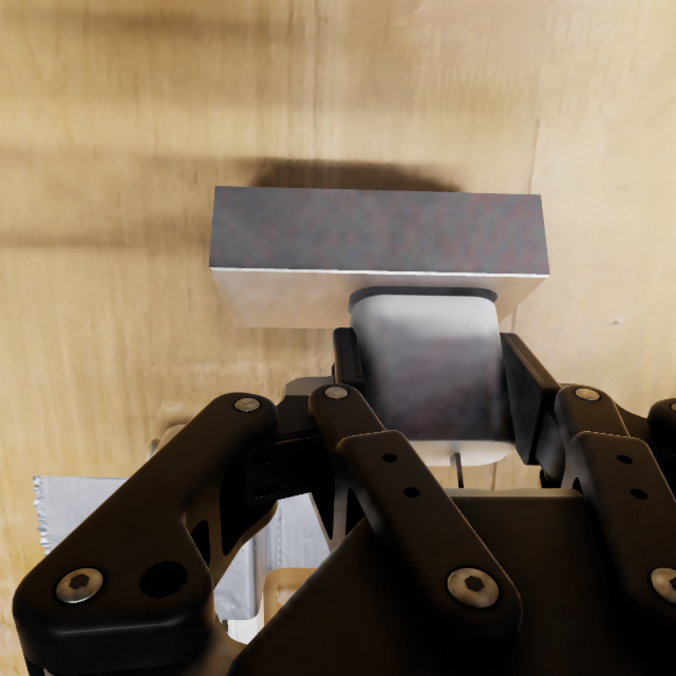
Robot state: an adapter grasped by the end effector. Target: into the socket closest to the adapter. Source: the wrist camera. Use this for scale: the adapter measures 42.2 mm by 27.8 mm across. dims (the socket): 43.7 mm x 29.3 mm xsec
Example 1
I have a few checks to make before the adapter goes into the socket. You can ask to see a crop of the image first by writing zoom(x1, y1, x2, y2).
zoom(270, 260, 580, 570)
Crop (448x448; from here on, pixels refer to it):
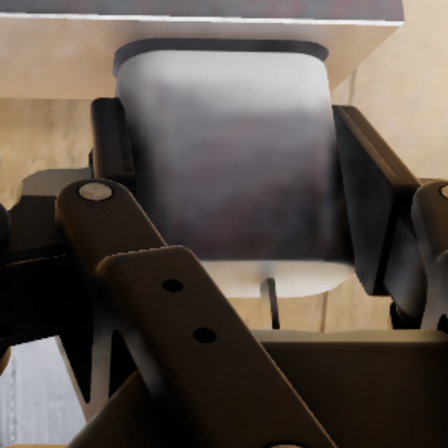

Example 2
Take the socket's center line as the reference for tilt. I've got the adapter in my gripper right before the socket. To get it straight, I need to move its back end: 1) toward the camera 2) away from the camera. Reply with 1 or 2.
2

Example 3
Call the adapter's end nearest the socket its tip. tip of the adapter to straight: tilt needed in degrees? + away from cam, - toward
-9°

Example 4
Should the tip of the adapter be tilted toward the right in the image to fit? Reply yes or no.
yes

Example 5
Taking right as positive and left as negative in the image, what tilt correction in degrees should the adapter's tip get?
2°
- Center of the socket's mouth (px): (216, 64)
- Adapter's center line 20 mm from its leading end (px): (224, 172)
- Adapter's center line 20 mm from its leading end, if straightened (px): (220, 177)
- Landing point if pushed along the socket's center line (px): (216, 64)
